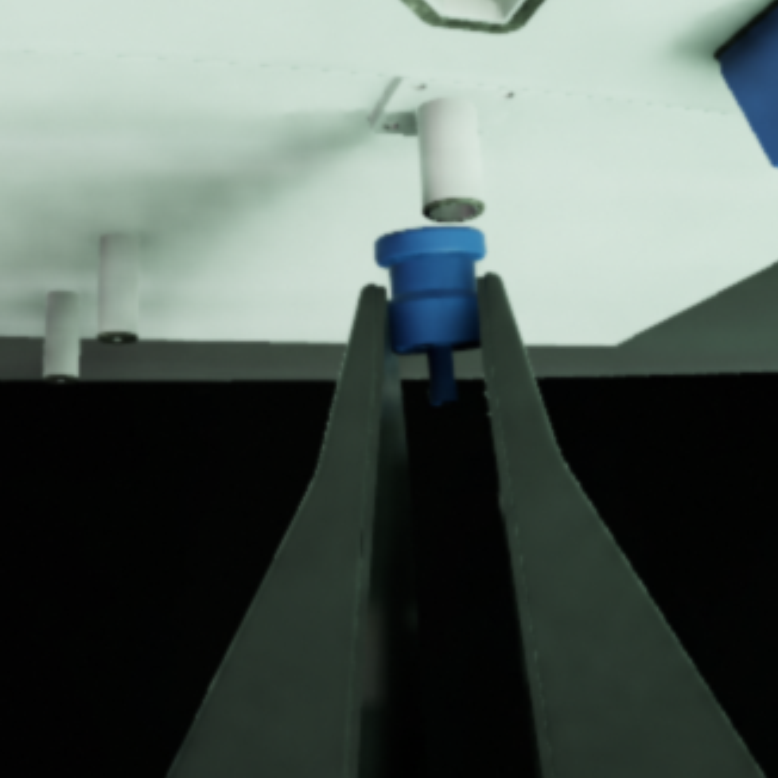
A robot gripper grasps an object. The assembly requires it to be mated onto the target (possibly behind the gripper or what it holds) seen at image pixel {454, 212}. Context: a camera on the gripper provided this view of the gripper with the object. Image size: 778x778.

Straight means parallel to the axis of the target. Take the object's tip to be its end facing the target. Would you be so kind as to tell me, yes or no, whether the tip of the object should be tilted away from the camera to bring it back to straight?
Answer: Yes
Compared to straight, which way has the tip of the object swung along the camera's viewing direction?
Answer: Toward the camera
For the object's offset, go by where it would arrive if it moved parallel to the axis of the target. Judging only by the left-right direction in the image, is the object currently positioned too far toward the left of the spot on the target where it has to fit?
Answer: Yes
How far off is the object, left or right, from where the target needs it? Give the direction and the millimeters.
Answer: 4 mm left
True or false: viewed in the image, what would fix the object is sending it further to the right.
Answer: True
